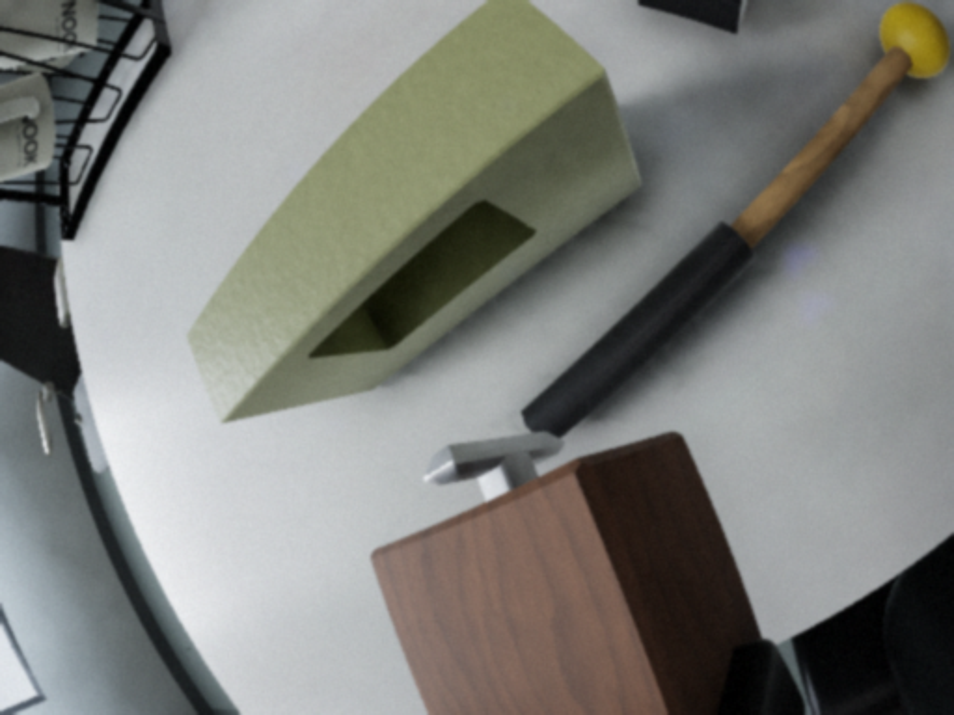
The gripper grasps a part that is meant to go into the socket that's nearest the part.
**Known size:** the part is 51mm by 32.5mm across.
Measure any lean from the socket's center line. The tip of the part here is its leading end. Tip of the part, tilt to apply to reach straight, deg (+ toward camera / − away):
12.5°
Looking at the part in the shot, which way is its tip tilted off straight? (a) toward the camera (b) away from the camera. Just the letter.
b
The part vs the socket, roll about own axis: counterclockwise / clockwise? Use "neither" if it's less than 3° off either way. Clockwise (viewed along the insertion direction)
Counterclockwise
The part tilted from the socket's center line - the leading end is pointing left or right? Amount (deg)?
Right, 10.1°
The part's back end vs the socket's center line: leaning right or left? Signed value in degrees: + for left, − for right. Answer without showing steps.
10.1
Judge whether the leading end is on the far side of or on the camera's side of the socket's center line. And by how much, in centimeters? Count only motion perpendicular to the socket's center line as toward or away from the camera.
Camera's side, 1.86 cm
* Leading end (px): (494,442)
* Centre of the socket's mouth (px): (425,290)
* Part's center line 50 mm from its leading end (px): (596,704)
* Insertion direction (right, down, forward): [-0.52, -0.84, 0.17]
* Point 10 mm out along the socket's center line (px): (447,327)
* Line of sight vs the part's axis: 78.5°
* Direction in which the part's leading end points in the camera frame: [-0.34, -0.86, 0.38]
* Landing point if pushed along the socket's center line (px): (392,271)
